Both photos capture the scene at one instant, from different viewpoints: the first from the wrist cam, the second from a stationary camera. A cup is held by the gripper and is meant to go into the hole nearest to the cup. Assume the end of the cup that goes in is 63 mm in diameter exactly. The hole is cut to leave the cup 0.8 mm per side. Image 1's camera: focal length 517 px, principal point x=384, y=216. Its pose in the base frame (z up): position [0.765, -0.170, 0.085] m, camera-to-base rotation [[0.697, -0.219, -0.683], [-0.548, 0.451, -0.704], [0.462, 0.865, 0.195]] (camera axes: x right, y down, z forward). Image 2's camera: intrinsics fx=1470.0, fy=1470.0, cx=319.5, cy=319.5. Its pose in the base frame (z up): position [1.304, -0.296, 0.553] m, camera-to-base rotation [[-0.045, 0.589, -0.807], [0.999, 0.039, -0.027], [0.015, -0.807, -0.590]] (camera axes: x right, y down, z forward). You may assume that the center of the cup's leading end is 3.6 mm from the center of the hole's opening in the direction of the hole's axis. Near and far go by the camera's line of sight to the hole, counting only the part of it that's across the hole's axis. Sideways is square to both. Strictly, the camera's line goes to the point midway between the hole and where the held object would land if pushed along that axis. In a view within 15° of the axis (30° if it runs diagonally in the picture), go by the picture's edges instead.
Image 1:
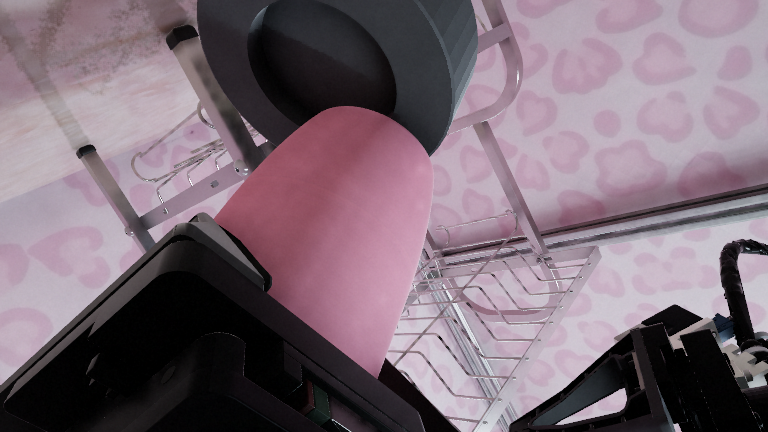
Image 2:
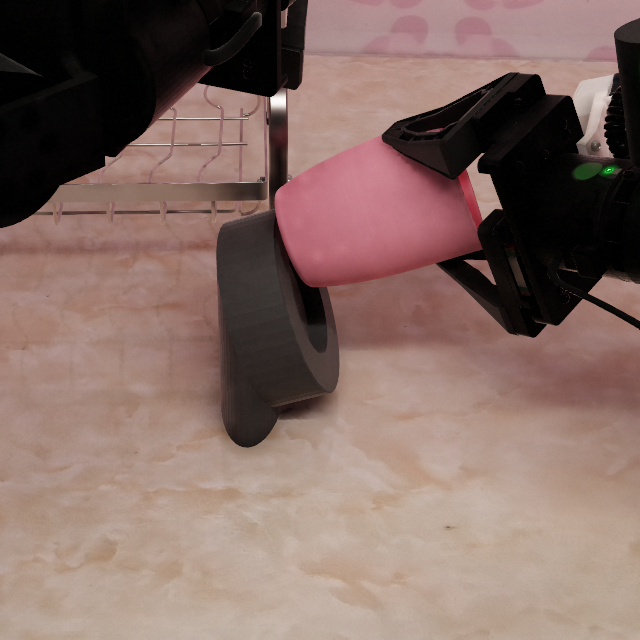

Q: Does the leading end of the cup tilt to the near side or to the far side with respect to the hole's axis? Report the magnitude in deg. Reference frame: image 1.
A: Near side, 4 degrees
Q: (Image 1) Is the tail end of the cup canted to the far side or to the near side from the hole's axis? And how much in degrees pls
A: Far side, 4 degrees
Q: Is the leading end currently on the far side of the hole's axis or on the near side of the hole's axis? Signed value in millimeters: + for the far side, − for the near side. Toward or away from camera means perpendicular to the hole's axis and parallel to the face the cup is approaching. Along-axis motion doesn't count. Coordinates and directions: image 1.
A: 17
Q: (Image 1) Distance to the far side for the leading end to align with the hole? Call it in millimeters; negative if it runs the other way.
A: -17
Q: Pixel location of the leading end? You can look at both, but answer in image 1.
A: x=372, y=155
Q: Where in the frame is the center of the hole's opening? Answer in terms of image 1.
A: x=320, y=77
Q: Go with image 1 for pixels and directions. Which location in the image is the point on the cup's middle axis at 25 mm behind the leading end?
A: x=348, y=198
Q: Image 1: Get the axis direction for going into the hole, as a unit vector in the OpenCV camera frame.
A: [0.35, -0.72, 0.59]
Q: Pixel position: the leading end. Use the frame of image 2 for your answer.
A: x=291, y=239
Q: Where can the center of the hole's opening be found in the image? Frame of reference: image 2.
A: x=308, y=299
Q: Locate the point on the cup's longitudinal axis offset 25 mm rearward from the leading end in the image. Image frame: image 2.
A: x=333, y=225
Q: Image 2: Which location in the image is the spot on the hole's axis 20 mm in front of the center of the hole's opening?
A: x=341, y=290
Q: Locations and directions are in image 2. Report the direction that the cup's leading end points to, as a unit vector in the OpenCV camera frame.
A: [-0.93, 0.31, 0.19]
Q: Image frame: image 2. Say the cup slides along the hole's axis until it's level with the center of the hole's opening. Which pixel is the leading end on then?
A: x=285, y=241
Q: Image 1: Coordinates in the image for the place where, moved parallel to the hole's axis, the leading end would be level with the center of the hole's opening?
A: x=375, y=149
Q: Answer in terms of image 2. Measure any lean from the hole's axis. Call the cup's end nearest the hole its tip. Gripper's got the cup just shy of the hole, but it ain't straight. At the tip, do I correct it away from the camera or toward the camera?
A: Away
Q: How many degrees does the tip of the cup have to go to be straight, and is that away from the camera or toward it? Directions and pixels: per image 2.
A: 2°, away from the camera
